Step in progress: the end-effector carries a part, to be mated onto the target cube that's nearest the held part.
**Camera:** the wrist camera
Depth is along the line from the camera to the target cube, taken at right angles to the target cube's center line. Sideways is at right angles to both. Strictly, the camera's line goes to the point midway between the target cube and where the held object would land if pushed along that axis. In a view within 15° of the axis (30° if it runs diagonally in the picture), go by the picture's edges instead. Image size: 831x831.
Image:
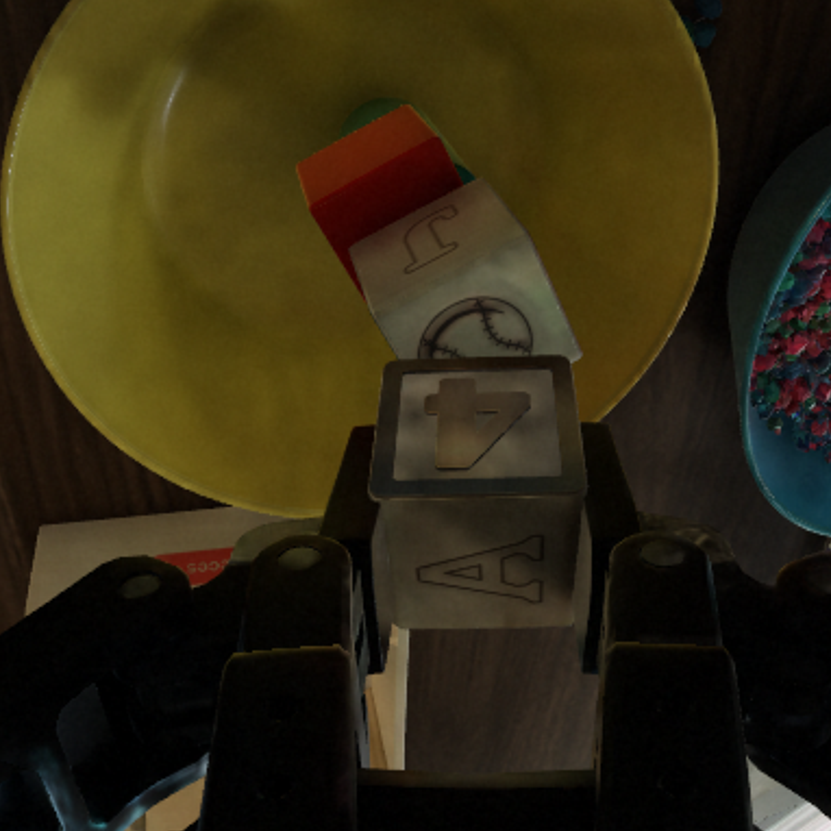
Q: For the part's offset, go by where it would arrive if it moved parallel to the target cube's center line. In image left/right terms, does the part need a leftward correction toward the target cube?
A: No
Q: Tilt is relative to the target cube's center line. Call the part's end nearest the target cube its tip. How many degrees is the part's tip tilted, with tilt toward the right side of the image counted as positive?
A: 15°
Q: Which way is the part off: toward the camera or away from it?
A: Away from the camera, 5.9 mm.
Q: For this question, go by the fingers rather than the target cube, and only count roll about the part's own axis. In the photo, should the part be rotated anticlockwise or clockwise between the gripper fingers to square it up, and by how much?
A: It should be rotated 2° clockwise between the fingers.
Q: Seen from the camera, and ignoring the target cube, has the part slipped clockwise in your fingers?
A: No
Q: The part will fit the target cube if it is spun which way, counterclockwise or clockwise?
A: counterclockwise
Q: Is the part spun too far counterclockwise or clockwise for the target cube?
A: Clockwise
